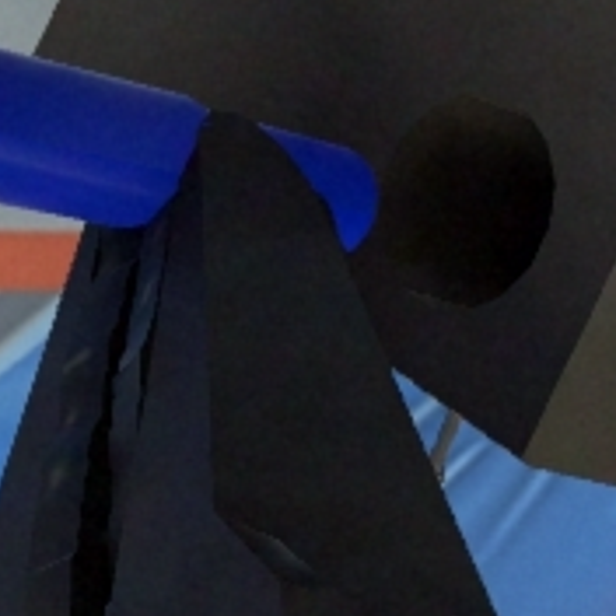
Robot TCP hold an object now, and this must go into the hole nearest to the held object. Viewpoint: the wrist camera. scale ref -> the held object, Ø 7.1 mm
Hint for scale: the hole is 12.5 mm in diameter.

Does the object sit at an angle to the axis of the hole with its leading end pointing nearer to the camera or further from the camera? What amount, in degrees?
3° further

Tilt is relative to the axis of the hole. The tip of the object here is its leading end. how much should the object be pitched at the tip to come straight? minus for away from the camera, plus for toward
+3°

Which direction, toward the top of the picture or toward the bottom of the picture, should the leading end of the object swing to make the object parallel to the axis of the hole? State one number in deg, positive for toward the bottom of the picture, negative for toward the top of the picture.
3

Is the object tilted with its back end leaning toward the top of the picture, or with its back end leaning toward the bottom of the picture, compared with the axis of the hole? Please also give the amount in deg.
3° down

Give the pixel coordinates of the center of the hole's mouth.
(464, 200)

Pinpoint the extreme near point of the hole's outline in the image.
(549, 227)

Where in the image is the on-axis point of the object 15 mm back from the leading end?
(168, 164)

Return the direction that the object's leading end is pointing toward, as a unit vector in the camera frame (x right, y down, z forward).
[0.63, 0.28, 0.73]

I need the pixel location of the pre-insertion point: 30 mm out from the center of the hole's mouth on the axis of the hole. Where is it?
(110, 79)

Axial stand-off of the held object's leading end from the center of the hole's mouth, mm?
10.3 mm

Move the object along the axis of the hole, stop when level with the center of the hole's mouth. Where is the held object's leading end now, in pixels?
(456, 240)
